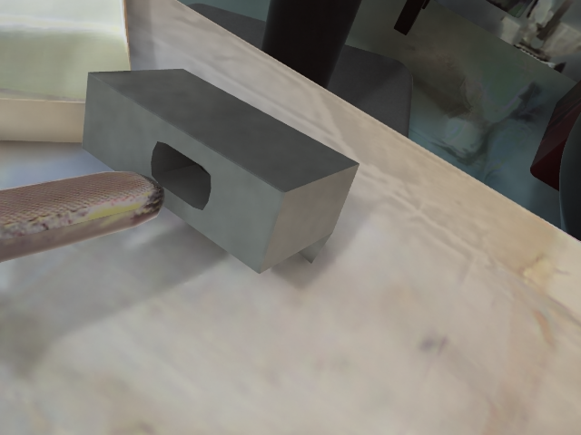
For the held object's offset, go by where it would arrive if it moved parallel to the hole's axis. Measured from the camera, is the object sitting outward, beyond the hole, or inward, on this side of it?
Outward
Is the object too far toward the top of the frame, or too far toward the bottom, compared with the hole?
Too far toward the bottom
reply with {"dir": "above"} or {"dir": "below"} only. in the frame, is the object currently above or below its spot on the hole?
{"dir": "below"}
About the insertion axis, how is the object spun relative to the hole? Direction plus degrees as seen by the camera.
CCW 9°
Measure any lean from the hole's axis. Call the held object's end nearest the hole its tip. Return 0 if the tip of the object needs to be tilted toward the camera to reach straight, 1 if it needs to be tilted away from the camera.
1
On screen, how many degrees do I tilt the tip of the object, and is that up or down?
4°, up
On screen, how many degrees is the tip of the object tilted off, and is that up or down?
4°, down
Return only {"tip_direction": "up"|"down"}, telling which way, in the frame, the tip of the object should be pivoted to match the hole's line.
{"tip_direction": "up"}
